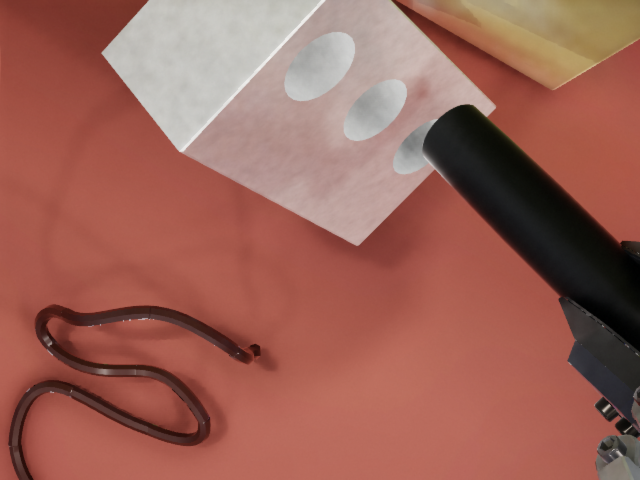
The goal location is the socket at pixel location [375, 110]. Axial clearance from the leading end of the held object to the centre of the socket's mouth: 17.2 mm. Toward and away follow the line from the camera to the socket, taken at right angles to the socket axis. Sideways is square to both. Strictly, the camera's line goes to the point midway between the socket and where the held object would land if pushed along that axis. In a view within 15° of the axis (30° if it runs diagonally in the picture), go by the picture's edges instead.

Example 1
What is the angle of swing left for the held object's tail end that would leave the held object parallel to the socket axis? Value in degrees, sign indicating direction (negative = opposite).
1
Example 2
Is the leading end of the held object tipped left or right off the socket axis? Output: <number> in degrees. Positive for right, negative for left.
-1
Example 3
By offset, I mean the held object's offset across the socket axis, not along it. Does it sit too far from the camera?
Yes.
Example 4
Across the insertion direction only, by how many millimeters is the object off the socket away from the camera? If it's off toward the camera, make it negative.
+6.2 mm
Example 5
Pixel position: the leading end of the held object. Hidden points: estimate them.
(448, 131)
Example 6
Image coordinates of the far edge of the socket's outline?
(389, 124)
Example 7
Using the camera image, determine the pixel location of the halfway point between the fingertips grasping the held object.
(594, 276)
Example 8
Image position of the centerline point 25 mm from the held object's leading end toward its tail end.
(508, 189)
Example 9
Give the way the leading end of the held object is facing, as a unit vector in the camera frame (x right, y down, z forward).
[-0.58, -0.66, 0.47]
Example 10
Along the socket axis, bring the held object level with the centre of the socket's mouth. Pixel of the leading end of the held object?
(410, 92)
